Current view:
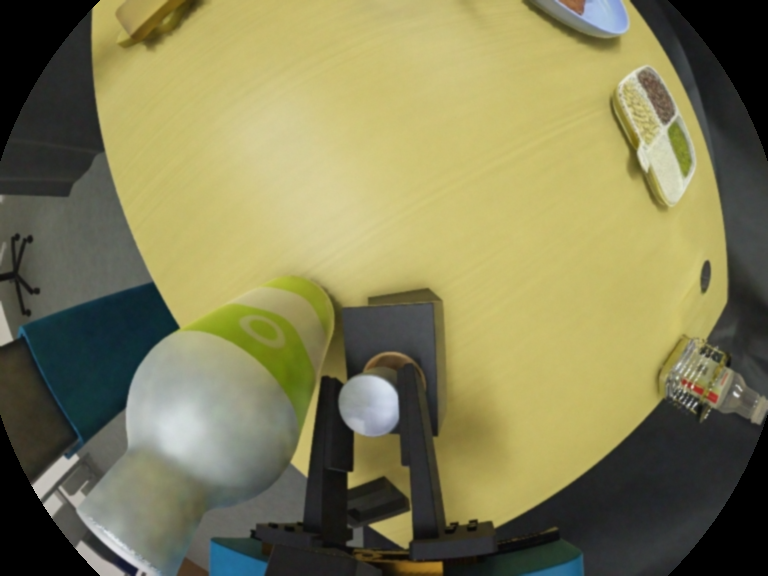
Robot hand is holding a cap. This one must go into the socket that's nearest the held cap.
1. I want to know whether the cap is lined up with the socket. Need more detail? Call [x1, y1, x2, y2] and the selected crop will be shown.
[330, 320, 470, 460]
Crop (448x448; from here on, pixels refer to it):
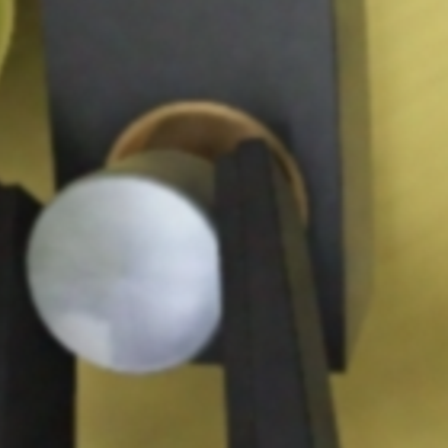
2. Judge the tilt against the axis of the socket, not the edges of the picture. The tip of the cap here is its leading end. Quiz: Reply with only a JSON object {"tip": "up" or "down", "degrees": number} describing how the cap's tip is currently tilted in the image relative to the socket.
{"tip": "down", "degrees": 6}
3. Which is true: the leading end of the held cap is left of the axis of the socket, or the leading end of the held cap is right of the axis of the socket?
Left
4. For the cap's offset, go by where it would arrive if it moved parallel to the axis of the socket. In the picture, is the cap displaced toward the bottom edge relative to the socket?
Yes
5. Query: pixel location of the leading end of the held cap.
(167, 239)
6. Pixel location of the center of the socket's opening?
(200, 206)
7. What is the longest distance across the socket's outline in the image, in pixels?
195 px
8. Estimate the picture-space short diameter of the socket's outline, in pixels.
177 px
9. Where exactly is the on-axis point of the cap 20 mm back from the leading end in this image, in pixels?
(128, 273)
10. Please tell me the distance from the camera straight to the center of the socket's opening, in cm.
15.0 cm
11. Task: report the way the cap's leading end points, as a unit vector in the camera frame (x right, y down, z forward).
[0.25, 0.13, 0.96]
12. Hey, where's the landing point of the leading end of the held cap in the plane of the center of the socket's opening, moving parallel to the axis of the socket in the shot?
(190, 217)
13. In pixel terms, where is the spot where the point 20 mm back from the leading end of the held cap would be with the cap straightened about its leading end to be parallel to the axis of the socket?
(116, 286)
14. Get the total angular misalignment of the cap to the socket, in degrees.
8°
